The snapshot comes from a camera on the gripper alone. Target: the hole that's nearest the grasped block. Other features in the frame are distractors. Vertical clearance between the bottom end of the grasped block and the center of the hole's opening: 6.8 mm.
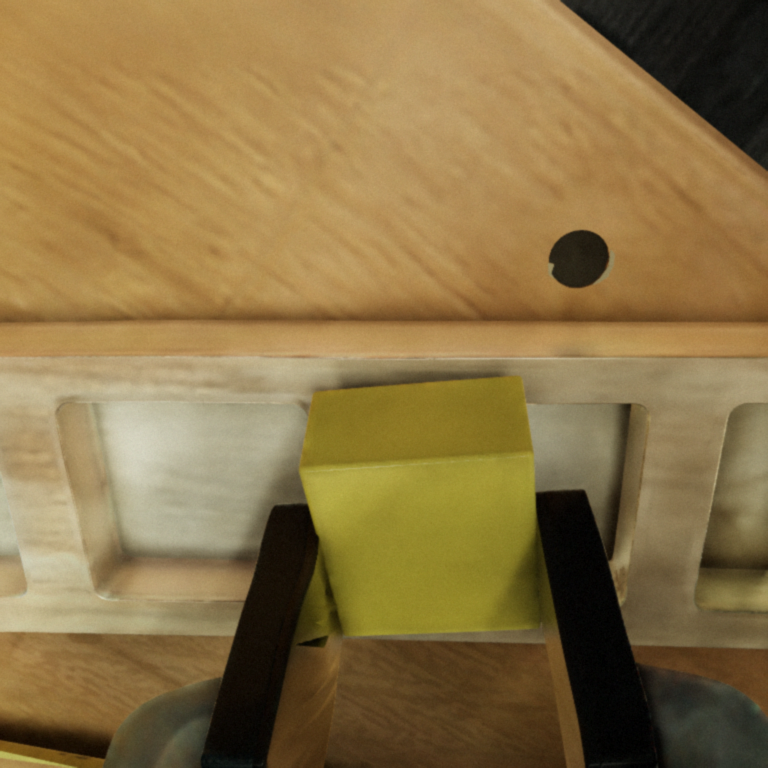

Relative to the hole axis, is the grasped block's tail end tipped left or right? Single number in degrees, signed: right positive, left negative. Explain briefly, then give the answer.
Leading end at [428, 471]
10 mm back along its center line: [428, 521]
If it were straight, that would be at [427, 510]
The difference has a component of 0.9 px left
At about 7.47 px/mm, that's 0.9 / 7.47 = 0.1 mm
Its tail end leans asin(0.1 / 10) = 1° that way, so its leading end points right
So: -1

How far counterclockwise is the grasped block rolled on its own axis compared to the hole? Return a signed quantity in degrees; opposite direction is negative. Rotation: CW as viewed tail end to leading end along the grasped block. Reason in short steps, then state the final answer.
Across its leading end, its midline runs from [333, 478] to [526, 464]
Matched to the hole, that would run from [332, 471] to [526, 472]
So it's rolled about 6° counterclockwise
So: 6

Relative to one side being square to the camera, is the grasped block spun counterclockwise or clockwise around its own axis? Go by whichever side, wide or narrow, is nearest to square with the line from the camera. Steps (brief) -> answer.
Across its leading end, its midline runs from [333, 478] to [526, 464]
Square to the camera, that would run from [331, 470] to [526, 473]
So it's rolled about 6° counterclockwise
So: Counterclockwise

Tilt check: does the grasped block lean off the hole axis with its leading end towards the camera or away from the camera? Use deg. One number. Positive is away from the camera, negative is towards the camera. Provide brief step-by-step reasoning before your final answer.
Leading end at [428, 471]
10 mm back along its center line: [428, 521]
If it were straight, that would be at [427, 510]
The difference has a component of 11.6 px away from the camera
At about 6.29 px/mm, that's 11.6 / 6.29 = 1.8 mm
Its tail end leans asin(1.8 / 10) = 10° that way, so its leading end points towards the camera
So: -10

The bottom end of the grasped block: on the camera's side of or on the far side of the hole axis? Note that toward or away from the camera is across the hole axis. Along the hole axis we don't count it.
Camera's side

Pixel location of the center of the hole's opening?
[509, 512]

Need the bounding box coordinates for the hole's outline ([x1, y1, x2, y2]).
[381, 402, 650, 610]

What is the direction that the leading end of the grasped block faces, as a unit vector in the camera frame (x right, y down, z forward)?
[0.05, -0.58, 0.81]

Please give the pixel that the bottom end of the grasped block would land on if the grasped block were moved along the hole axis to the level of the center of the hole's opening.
[428, 448]
